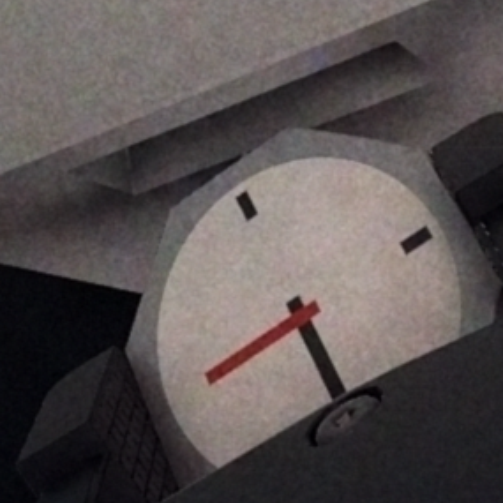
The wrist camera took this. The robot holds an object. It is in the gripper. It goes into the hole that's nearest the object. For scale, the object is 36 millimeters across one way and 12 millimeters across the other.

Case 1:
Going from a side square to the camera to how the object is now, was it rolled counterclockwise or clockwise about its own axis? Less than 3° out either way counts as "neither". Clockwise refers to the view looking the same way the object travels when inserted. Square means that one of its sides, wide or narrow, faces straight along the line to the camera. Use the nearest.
counterclockwise
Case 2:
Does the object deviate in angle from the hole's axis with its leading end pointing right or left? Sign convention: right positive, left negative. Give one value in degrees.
-12
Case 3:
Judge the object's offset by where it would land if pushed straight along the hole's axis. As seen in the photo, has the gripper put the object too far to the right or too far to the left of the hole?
It has put it too far to the left.
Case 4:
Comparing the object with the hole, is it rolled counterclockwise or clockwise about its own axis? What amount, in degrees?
2° clockwise
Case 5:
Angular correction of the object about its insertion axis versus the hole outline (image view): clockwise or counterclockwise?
counterclockwise
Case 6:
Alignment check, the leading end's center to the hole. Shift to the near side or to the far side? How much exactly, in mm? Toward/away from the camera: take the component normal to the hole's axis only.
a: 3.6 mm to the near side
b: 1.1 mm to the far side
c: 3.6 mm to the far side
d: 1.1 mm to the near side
a
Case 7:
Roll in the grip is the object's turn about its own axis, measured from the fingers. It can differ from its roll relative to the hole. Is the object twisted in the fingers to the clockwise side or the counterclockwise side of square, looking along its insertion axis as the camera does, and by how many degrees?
the counterclockwise side, 6 degrees
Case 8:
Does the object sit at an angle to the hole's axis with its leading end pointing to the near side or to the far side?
far side
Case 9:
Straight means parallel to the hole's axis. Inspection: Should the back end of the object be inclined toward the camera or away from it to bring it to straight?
The back end should be inclined 13° away from the camera.
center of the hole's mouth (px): (253, 124)
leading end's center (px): (254, 184)
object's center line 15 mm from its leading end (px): (314, 304)
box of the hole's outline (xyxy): [63, 40, 444, 195]
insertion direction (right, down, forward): [-0.21, -0.89, 0.39]
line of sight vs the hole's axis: 70°
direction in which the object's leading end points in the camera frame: [-0.39, -0.72, 0.57]
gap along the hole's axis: 5.1 mm
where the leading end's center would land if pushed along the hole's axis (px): (244, 138)
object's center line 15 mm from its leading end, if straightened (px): (286, 325)
